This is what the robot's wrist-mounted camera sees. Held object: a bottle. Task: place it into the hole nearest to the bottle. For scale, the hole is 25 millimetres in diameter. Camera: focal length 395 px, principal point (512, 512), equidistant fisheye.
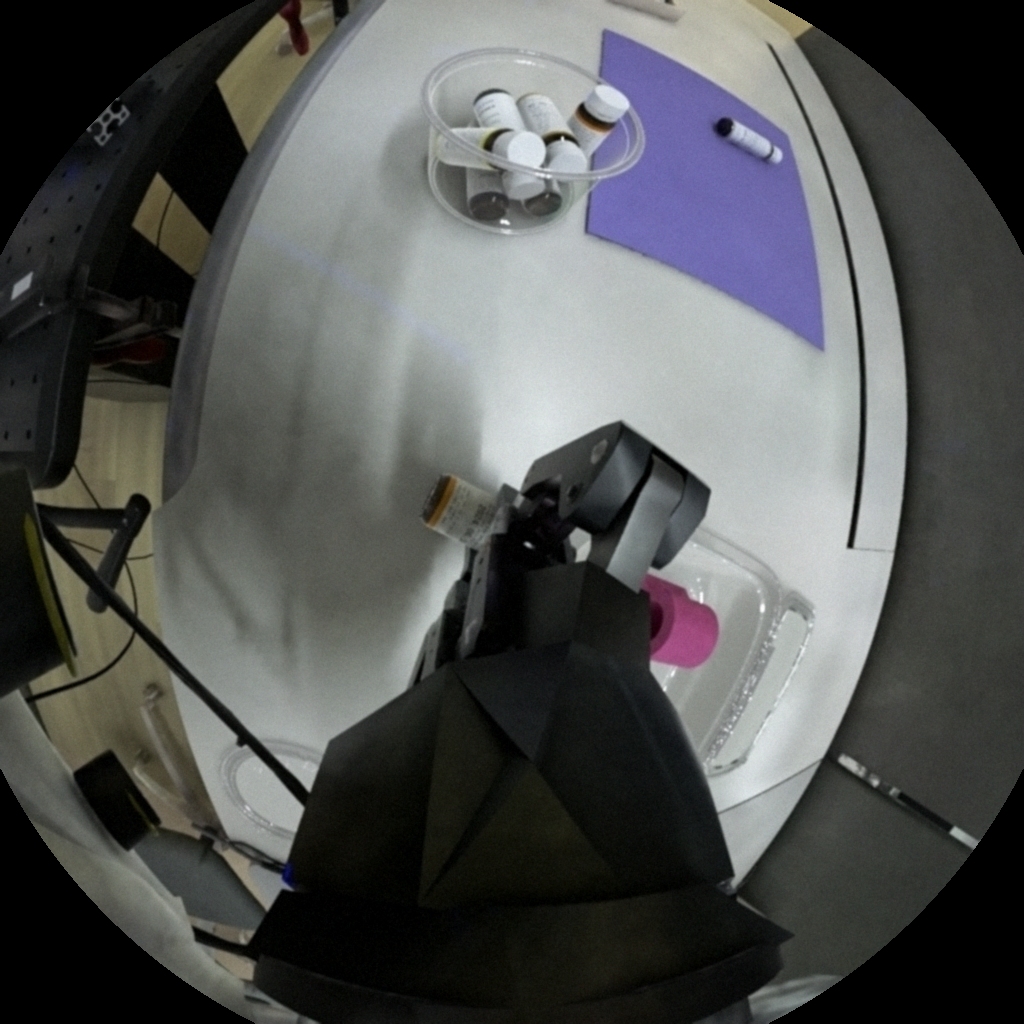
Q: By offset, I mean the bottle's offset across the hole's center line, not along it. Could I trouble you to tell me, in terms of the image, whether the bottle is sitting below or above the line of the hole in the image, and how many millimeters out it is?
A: Above, 15 mm

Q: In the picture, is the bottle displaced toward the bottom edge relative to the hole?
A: No

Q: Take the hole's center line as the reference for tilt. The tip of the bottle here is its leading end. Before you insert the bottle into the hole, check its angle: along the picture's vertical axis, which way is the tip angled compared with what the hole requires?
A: Down

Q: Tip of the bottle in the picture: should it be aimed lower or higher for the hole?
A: higher

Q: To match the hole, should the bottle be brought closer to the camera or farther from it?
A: Farther
